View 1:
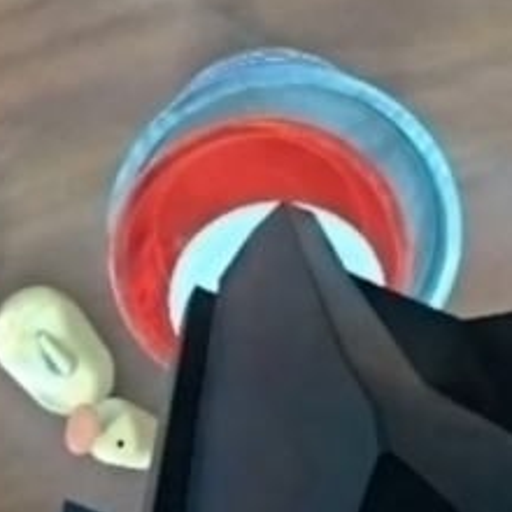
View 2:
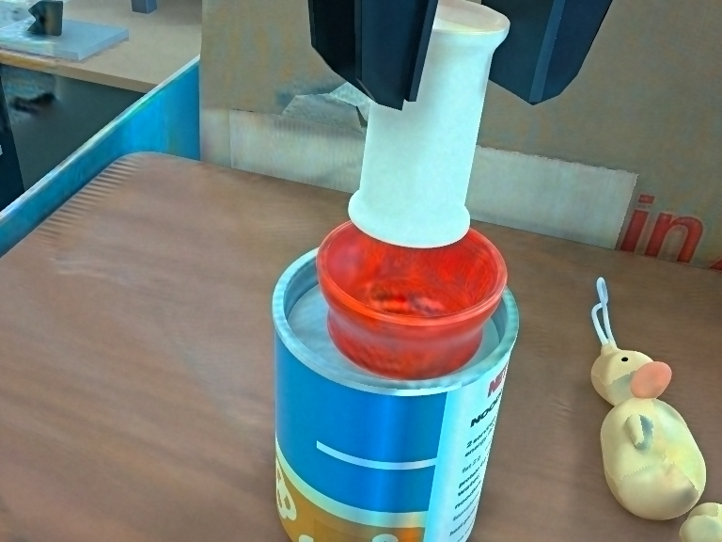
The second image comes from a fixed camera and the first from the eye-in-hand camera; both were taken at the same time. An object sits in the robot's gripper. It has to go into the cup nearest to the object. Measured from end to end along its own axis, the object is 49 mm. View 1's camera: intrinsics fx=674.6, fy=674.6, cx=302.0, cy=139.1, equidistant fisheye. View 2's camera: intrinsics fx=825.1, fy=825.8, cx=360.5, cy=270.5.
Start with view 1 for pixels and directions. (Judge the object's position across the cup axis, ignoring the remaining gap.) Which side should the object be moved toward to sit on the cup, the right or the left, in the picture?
left
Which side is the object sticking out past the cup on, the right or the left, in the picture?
right
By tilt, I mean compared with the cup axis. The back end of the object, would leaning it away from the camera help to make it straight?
No
